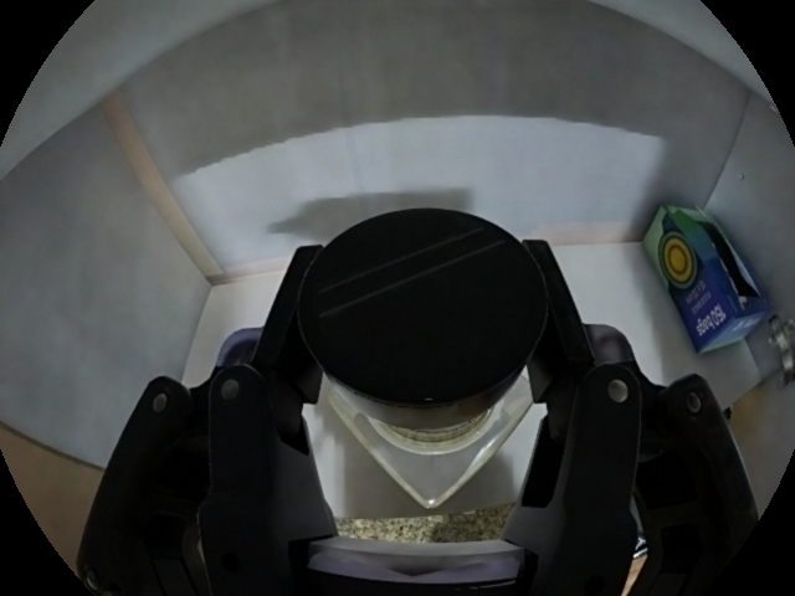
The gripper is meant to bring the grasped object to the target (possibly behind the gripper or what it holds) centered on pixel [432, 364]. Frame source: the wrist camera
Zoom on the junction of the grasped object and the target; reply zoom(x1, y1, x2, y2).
zoom(240, 190, 590, 540)
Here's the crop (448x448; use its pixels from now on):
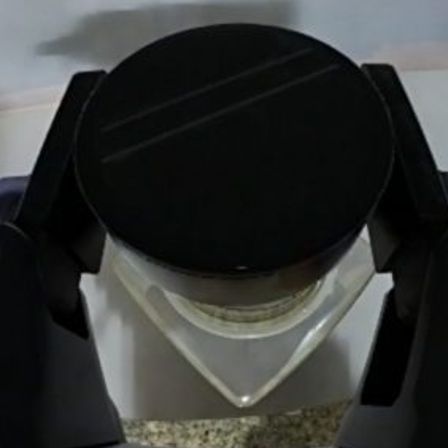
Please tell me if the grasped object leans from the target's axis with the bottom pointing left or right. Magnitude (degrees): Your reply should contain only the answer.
0°
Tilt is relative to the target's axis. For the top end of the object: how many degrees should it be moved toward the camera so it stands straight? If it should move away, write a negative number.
+3°
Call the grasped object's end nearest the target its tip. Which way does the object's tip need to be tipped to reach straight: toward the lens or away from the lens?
Away from the lens, by 3°.
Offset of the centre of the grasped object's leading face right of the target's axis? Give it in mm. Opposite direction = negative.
-2.3
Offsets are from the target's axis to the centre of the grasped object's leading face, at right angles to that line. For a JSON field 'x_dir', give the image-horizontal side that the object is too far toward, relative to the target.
left
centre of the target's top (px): (246, 223)
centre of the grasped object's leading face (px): (235, 176)
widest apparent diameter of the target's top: 187 px
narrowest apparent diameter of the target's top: 169 px
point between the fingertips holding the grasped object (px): (233, 84)
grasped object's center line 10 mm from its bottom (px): (233, 145)
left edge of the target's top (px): (153, 224)
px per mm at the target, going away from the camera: 3.5
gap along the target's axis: 23.6 mm
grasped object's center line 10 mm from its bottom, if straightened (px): (233, 147)
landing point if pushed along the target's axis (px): (237, 223)
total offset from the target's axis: 2.3 mm
